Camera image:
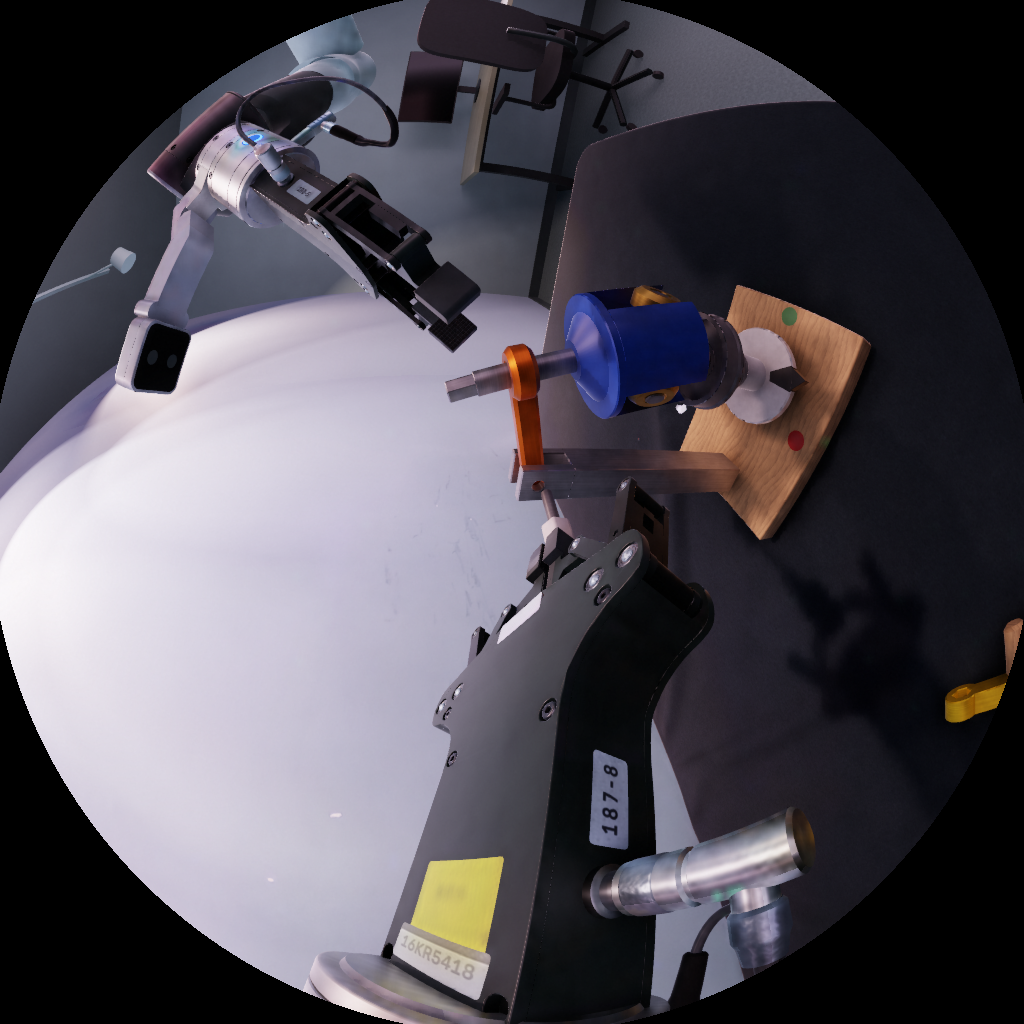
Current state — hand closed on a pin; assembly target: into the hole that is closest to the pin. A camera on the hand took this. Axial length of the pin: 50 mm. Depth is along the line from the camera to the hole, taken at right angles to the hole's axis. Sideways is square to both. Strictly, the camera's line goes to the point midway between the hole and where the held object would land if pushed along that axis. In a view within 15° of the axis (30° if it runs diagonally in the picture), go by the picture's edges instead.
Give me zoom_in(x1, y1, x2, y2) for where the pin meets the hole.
zoom_in(500, 460, 600, 560)
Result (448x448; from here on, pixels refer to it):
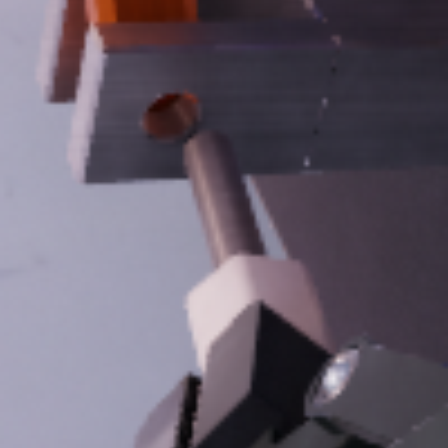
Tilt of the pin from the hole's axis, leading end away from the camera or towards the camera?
Away
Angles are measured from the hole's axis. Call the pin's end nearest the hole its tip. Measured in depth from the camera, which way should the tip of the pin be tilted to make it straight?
Toward the camera
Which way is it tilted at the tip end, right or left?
right
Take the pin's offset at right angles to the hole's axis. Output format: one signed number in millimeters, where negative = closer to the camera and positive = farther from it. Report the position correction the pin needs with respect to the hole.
-3
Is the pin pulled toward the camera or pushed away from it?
pushed
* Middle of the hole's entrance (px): (170, 117)
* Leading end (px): (207, 148)
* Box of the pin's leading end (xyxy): [181, 126, 232, 168]
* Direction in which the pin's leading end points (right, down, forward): [-0.09, -0.60, 0.79]
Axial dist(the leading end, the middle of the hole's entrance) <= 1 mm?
No
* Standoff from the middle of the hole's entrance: 4 mm
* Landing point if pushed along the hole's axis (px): (196, 126)
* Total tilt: 10°
